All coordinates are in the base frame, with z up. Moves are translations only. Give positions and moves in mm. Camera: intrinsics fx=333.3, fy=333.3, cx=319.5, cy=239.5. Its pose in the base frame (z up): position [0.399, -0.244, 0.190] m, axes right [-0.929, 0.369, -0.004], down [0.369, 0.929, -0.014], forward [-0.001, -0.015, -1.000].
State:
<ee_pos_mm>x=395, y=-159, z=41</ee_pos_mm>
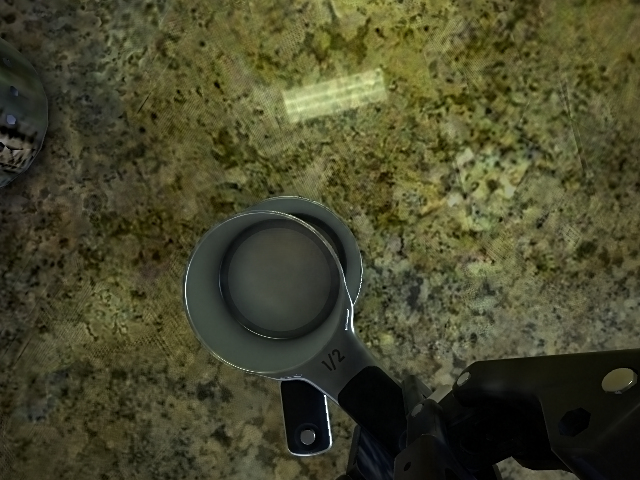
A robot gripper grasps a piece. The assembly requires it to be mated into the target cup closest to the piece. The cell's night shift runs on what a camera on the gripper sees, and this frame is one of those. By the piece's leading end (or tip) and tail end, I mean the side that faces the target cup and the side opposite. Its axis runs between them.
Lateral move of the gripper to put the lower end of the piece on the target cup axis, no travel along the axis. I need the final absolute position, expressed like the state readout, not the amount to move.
x=391, y=-161, z=41
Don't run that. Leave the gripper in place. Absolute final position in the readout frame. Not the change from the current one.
x=395, y=-159, z=41
